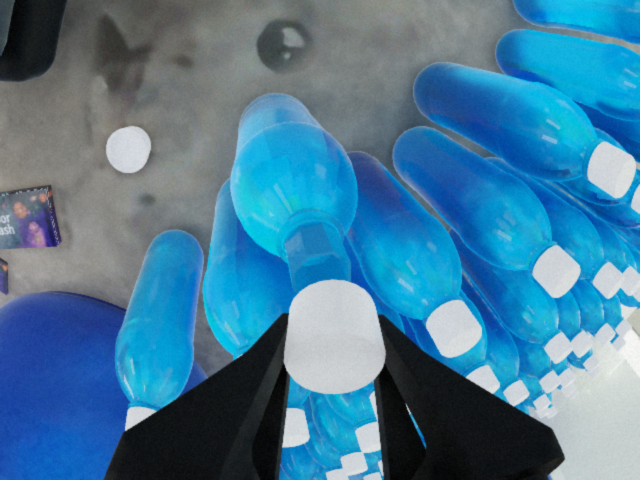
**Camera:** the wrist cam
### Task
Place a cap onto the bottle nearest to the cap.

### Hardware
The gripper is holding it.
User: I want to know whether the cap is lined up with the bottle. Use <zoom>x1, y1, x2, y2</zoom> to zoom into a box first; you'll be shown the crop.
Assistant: <zoom>250, 220, 450, 420</zoom>
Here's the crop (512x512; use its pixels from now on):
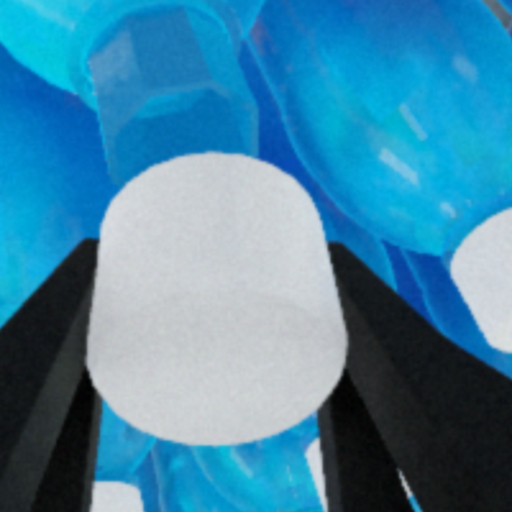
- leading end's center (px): (211, 244)
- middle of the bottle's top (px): (184, 146)
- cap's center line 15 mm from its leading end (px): (215, 321)
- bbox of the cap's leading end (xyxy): [100, 152, 321, 322]
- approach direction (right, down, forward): [-0.20, -0.56, 0.81]
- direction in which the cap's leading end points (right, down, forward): [0.00, -0.44, 0.90]
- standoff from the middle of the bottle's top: 1.84 cm
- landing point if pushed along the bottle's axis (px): (184, 157)
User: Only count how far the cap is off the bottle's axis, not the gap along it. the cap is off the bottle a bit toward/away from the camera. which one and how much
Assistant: away, 2.3 mm
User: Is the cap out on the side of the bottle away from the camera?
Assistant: Yes
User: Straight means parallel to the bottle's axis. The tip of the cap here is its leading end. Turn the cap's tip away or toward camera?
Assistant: toward
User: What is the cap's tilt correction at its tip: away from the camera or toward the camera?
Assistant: The tip needs 10.9° toward the camera.
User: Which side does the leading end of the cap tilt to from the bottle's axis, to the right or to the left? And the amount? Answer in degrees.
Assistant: 9.2° right
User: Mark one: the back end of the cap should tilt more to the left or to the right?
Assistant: right
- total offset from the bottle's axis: 0.24 cm
